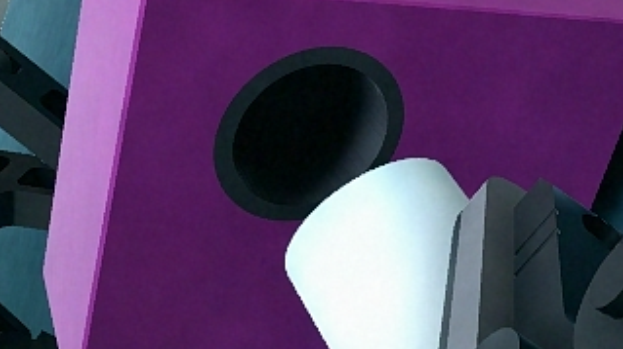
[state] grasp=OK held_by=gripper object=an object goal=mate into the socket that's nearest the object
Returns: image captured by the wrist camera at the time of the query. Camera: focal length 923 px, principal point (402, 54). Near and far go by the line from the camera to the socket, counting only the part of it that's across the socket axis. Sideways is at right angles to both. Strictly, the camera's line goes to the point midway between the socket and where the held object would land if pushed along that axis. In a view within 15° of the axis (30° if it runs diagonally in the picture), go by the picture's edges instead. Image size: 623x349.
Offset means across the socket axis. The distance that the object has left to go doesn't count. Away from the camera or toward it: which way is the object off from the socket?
toward
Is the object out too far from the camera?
No
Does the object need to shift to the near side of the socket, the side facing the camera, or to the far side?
far
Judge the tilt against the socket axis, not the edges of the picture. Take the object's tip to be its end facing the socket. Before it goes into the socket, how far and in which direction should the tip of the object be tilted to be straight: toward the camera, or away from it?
18.1° away from the camera
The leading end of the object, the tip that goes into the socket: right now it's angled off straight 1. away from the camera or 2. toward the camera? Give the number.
2
